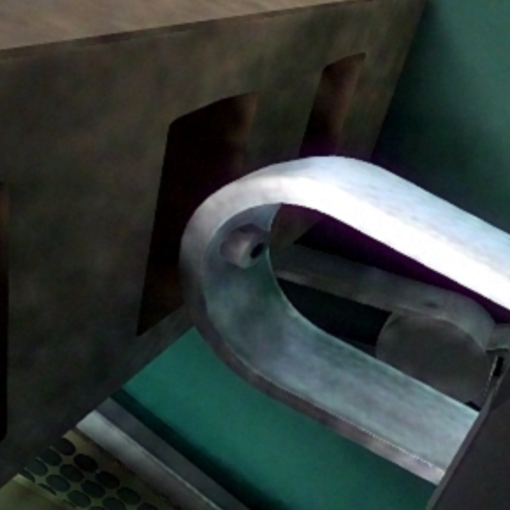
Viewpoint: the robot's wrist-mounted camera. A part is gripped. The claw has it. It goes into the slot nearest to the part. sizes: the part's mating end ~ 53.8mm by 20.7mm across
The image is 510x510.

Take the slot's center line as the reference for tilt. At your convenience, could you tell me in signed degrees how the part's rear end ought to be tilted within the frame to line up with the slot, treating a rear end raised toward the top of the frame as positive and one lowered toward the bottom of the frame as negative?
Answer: +2°

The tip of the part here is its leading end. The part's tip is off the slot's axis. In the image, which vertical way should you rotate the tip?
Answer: Down

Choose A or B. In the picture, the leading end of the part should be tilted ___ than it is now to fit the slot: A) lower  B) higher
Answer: A

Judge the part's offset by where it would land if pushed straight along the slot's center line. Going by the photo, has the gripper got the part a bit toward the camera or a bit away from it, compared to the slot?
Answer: A bit toward the camera, 2 mm.

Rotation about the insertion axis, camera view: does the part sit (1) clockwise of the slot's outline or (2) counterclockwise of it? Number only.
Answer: 1

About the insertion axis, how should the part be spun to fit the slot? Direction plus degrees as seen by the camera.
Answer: CCW 6°

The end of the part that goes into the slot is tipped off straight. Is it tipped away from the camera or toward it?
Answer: away
